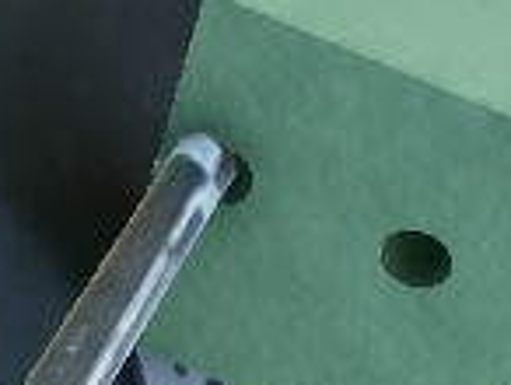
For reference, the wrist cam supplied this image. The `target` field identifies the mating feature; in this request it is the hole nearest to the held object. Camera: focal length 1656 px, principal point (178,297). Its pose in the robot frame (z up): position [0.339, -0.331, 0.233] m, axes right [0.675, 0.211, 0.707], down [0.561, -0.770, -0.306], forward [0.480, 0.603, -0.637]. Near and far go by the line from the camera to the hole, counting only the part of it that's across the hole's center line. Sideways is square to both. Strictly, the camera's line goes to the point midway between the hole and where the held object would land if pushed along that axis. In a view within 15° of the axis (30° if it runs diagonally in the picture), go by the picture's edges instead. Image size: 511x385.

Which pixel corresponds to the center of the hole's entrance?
(218,175)

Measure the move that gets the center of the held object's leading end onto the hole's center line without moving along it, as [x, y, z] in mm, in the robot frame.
[4.8, -1.0, -2.8]

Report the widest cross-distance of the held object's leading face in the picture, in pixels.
65

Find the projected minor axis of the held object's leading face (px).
51

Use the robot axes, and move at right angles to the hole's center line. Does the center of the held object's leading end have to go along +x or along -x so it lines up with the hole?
+x

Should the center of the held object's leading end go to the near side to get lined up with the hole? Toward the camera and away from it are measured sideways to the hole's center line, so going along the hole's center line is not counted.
No

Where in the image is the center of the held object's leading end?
(206,158)

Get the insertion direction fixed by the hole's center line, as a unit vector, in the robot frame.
[0.20, 0.98, 0.00]

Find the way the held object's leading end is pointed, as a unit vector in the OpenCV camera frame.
[0.34, -0.60, 0.73]

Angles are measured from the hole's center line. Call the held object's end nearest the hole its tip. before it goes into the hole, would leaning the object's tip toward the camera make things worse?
no

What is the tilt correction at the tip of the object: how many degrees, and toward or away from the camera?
3° toward the camera

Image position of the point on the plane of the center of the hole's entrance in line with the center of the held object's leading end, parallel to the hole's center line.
(212,148)

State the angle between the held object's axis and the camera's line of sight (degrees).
39

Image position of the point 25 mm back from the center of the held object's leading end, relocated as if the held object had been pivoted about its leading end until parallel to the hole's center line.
(154,250)
